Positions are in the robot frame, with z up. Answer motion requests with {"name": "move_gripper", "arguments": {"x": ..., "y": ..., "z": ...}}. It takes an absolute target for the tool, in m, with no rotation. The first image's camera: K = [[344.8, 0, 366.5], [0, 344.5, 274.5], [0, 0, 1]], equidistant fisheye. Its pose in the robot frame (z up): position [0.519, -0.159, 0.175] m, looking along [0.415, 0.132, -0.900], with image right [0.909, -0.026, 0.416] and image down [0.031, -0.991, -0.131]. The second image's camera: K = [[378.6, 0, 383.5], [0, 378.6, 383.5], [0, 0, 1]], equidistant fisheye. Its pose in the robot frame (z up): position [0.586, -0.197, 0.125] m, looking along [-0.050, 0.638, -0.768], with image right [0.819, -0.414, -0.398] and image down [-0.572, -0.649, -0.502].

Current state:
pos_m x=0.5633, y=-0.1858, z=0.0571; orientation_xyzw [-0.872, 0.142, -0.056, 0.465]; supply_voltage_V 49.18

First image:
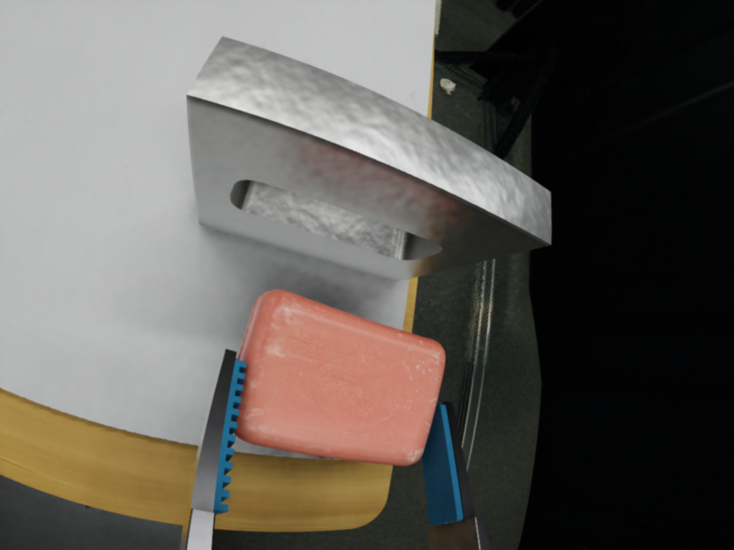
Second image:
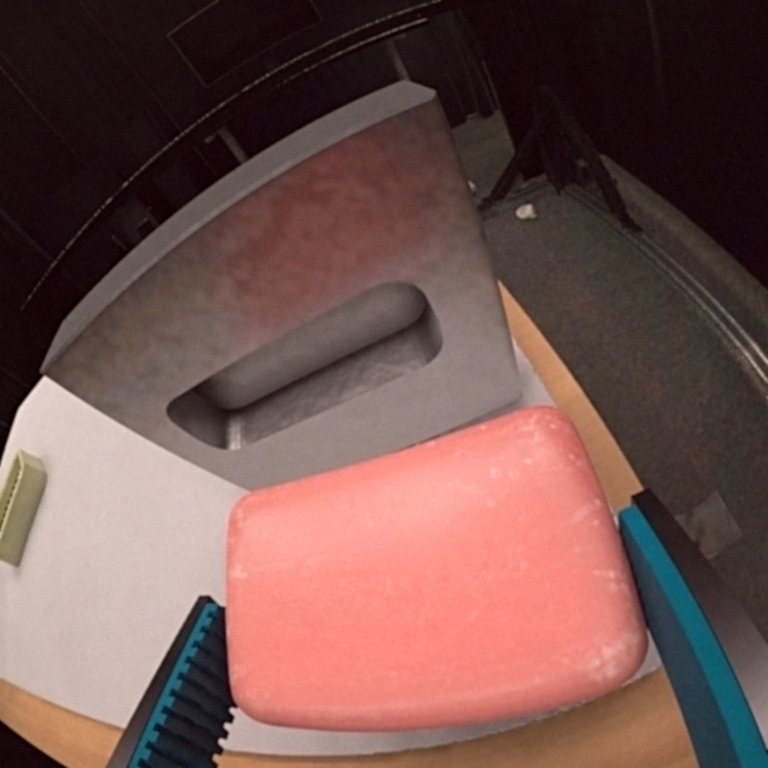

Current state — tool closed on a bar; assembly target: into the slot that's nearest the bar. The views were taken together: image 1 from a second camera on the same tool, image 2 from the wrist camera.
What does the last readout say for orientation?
[-0.872, 0.142, -0.056, 0.465]
